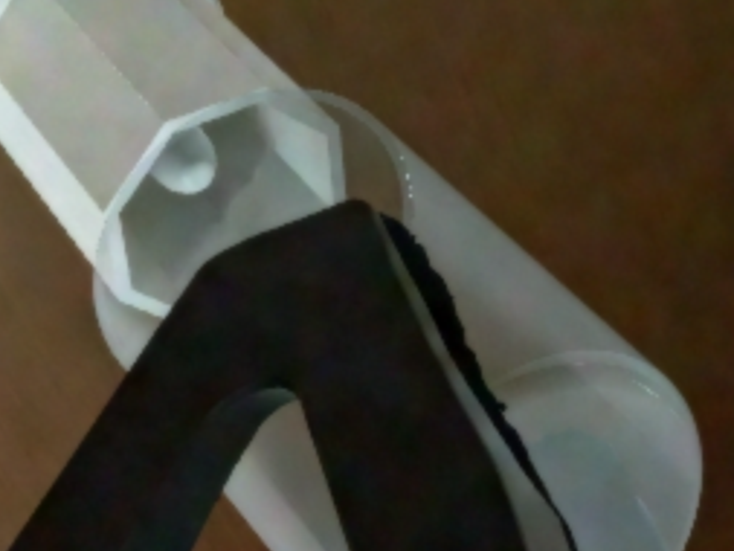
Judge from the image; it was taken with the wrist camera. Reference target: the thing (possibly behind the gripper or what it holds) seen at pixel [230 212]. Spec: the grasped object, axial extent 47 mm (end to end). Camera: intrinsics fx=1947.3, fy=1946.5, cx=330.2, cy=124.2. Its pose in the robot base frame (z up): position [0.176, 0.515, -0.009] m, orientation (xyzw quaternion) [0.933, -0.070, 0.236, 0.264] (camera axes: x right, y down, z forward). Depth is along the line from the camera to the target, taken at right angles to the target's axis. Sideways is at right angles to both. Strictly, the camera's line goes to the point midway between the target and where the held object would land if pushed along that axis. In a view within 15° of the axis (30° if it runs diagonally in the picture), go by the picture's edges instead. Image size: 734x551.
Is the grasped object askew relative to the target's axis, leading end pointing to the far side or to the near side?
Far side

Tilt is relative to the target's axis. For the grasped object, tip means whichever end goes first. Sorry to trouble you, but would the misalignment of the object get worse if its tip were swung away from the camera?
Yes

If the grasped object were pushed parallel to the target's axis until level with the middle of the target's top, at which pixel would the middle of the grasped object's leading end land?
(219, 205)

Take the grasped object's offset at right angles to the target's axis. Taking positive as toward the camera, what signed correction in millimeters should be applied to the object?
-2 mm

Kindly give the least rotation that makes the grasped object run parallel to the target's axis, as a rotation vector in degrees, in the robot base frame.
[4, 1, 0]

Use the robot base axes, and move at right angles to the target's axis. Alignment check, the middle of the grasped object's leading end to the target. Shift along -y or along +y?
-y

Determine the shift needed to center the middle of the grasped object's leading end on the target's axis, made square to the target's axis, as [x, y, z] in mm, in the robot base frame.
[1.1, -1.1, 0.0]

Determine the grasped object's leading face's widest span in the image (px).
353 px

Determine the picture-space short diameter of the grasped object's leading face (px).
276 px

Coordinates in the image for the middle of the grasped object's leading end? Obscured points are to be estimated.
(258, 249)

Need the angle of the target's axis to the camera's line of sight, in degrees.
41°

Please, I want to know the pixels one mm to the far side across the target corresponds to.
8.1

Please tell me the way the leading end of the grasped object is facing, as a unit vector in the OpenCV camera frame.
[-0.46, -0.40, 0.80]

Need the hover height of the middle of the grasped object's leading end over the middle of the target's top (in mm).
8 mm
